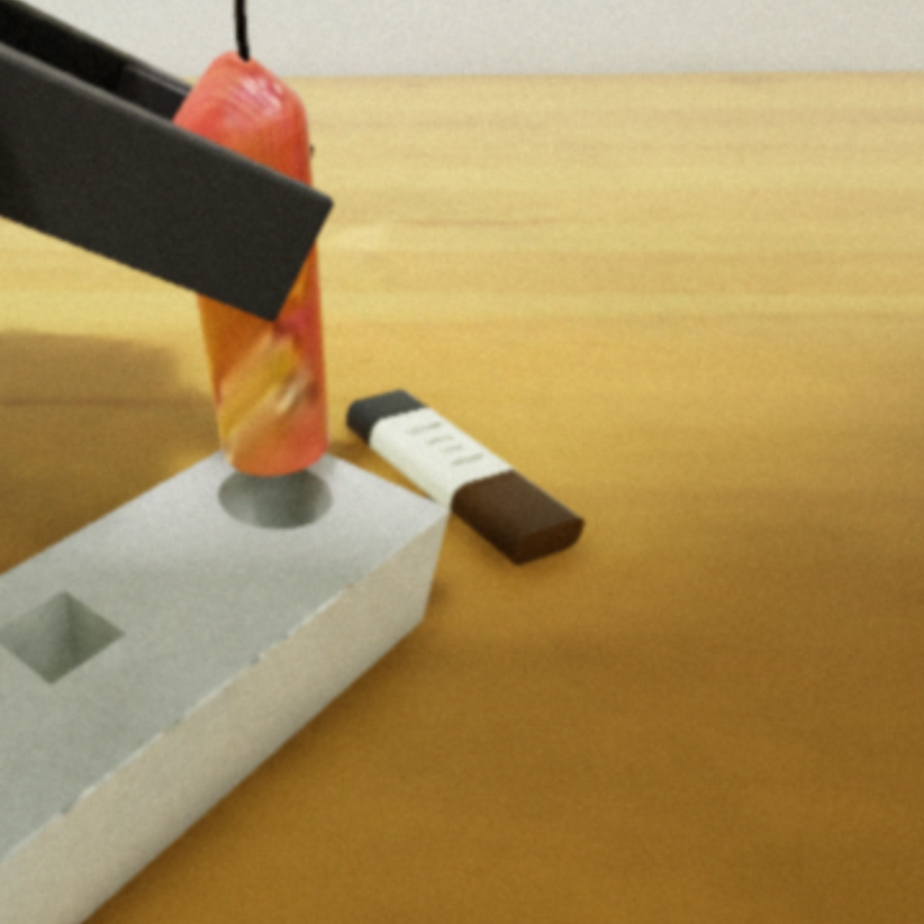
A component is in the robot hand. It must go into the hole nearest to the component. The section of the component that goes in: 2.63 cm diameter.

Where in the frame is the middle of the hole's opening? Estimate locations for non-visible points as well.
(275, 495)

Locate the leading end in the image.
(276, 446)

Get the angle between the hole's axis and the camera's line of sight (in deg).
55.8°

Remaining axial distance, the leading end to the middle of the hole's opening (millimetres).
6 mm

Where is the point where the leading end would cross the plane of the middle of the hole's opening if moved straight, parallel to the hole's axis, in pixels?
(274, 467)

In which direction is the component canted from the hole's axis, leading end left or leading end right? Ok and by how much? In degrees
right, 9.4°

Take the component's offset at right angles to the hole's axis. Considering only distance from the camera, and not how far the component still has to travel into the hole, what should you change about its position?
Move it closer to the camera

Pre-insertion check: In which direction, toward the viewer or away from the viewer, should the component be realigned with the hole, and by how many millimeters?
Toward the viewer, 12 mm
